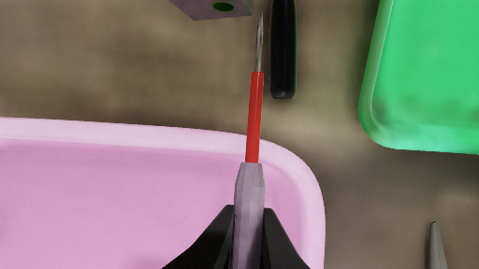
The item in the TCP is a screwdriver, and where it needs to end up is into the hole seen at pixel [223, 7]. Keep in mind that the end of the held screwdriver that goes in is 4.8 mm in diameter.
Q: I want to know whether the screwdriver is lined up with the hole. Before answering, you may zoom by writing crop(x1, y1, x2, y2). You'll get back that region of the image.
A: crop(200, 0, 350, 150)
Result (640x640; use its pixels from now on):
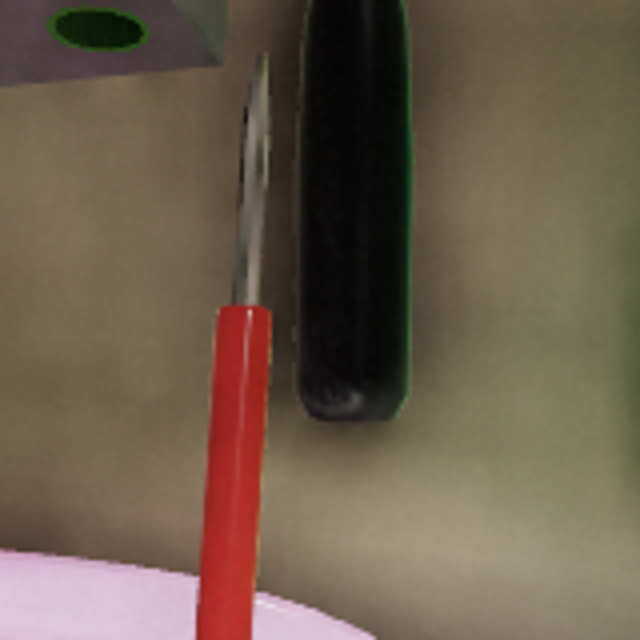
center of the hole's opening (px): [98, 30]
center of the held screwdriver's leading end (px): [260, 56]
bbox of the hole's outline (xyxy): [54, 9, 142, 49]
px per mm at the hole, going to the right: 12.2
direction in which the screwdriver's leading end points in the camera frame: [0.07, -1.00, 0.05]
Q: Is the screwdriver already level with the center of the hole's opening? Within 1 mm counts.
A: yes
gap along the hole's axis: 0.0 mm
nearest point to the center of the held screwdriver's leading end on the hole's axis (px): [98, 30]
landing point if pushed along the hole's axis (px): [260, 55]
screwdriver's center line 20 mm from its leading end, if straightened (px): [247, 288]
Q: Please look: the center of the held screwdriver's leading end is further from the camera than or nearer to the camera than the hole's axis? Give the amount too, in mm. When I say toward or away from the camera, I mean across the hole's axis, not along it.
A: 2.9 mm further
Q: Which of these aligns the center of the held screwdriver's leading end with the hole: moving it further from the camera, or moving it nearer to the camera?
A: nearer
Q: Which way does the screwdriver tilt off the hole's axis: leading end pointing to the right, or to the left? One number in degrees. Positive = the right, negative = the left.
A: 1
